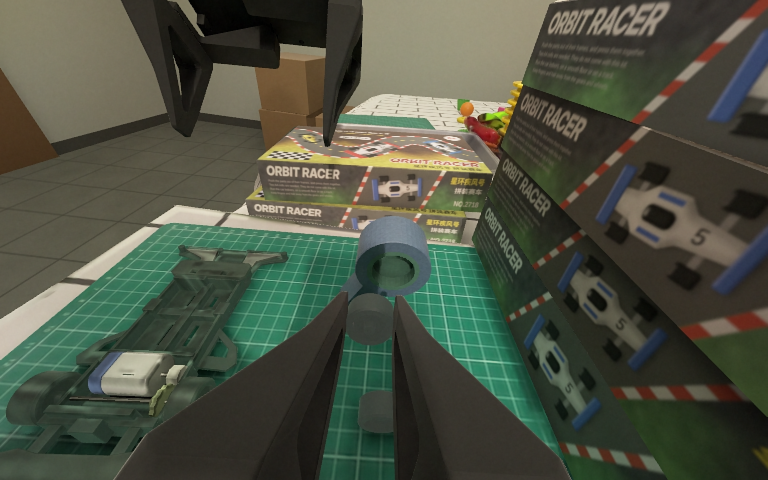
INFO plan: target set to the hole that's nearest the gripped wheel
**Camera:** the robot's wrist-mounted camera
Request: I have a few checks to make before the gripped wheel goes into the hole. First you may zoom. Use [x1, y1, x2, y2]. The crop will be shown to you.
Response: [300, 210, 450, 360]
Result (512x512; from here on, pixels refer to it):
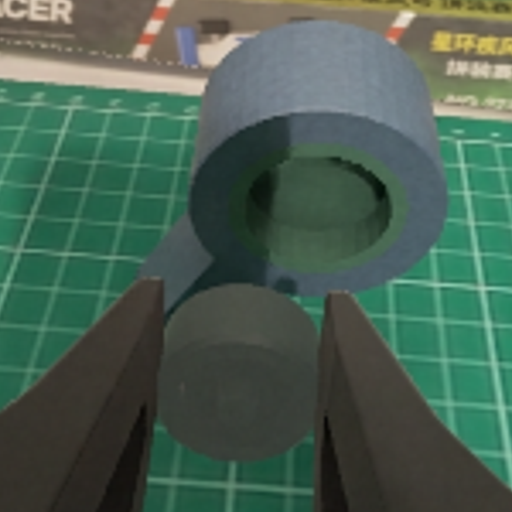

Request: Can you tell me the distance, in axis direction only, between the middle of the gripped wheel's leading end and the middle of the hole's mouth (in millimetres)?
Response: 29.0

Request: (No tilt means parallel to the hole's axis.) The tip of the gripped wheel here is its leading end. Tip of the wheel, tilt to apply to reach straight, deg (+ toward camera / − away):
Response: 11°

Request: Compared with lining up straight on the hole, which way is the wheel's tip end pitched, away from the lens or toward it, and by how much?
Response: Away from the lens, 11°

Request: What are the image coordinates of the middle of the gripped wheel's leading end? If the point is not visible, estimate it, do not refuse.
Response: (242, 344)

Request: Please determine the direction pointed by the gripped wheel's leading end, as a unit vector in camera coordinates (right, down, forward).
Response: [0.01, -0.44, 0.90]

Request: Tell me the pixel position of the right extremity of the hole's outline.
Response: (391, 213)

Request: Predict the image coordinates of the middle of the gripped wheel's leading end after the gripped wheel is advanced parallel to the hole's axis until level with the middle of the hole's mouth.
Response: (252, 195)

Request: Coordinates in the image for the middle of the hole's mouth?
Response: (317, 212)

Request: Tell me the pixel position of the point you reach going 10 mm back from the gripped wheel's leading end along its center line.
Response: (237, 398)

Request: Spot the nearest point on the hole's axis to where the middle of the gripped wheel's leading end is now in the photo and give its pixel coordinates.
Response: (320, 361)

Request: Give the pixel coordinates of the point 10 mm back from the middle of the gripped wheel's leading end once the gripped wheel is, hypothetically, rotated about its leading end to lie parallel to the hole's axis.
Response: (238, 409)

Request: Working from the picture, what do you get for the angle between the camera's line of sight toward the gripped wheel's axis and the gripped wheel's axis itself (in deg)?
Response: 41

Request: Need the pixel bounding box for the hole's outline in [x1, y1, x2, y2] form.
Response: [244, 156, 391, 262]

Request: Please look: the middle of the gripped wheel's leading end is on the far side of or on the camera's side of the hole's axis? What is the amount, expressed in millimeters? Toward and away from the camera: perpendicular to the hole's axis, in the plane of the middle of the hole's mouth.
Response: 3.3 mm to the camera's side

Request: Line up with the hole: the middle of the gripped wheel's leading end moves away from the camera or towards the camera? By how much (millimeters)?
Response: 3.3 mm away
